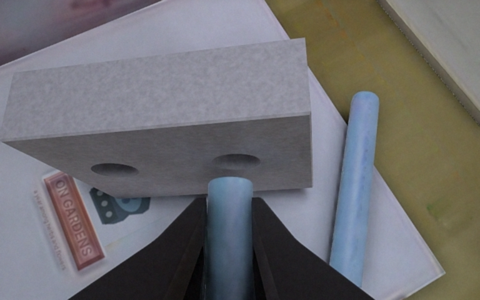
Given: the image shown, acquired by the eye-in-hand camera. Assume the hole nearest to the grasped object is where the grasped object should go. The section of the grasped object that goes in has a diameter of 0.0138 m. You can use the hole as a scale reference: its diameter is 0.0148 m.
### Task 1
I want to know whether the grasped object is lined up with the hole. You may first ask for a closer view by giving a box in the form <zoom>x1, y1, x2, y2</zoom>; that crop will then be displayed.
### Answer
<zoom>190, 110, 380, 300</zoom>
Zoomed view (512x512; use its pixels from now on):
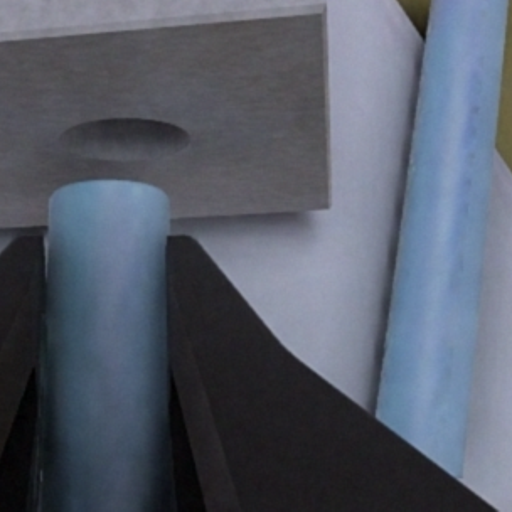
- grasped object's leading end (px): [109, 196]
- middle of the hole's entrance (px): [124, 140]
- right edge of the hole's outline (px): [190, 140]
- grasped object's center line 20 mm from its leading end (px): [108, 374]
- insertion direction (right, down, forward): [-0.01, -0.94, 0.35]
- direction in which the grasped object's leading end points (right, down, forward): [0.00, -0.93, 0.36]
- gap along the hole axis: 5.3 mm
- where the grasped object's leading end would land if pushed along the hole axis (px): [109, 152]
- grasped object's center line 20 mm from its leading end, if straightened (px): [109, 375]
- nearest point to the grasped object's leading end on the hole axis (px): [125, 186]
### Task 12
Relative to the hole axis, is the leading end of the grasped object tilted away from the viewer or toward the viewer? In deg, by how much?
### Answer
0°
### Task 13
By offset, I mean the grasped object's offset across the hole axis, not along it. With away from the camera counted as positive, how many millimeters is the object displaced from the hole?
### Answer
4.2 mm
